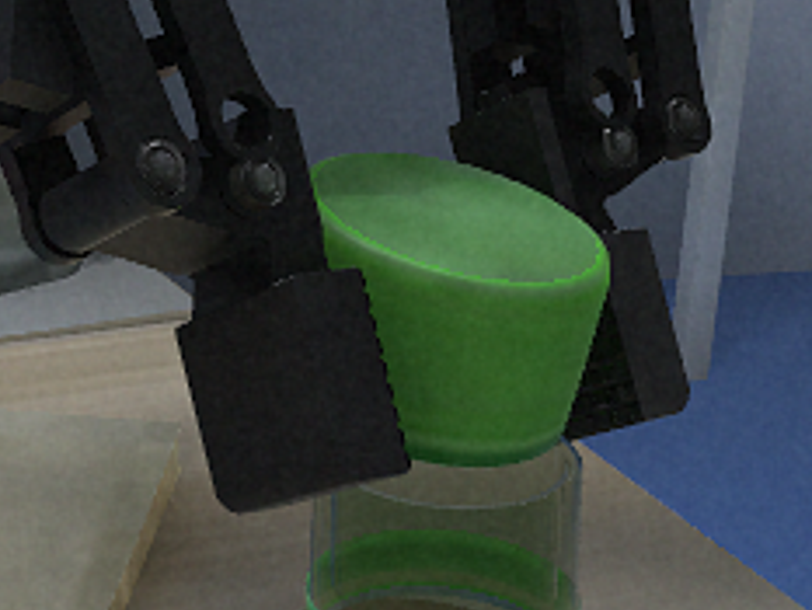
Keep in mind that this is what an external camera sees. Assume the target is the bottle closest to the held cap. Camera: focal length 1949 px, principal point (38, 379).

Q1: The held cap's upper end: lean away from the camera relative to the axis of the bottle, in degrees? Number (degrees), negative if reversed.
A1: -4
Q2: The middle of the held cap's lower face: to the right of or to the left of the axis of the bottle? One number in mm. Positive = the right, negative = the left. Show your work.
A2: Bottom at (407, 382), bottle at (447, 454)
Gap along the axis ≈ 5.7 mm
Pushed straight on, it lands at (403, 436)
Its miss has a component of 45.0 px to the left
Scale that way ≈ 10.69 px/mm
Offset = 45.0 / 10.69 = 4.2 mm
So: -4.2
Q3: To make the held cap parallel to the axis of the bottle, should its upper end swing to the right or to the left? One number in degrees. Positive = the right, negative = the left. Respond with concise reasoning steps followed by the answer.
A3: Bottom at (407, 382)
10 mm back along its center line: (436, 290)
If it were straight, that would be at (413, 283)
The difference has a component of 23.4 px to the right
At about 10.95 px/mm, that's 23.4 / 10.95 = 2.1 mm
Its upper end leans asin(2.1 / 10) = 12° that way, so its bottom points to the left
So: -12
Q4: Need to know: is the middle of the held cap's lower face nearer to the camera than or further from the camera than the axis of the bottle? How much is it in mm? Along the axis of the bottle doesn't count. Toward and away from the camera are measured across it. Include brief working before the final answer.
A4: Bottom at (407, 382), bottle at (447, 454)
Gap along the axis ≈ 5.7 mm
Pushed straight on, it lands at (403, 436)
Its miss has a component of 14.9 px further from the camera
Scale that way ≈ 4.31 px/mm
Offset = 14.9 / 4.31 = 3.5 mm
So: 3.5 mm further
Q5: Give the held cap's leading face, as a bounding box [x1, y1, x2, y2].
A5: [252, 305, 562, 469]
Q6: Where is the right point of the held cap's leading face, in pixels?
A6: (563, 423)
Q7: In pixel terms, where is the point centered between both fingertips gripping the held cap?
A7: (454, 424)
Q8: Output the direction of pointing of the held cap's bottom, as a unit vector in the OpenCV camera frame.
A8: [-0.18, 0.86, 0.48]
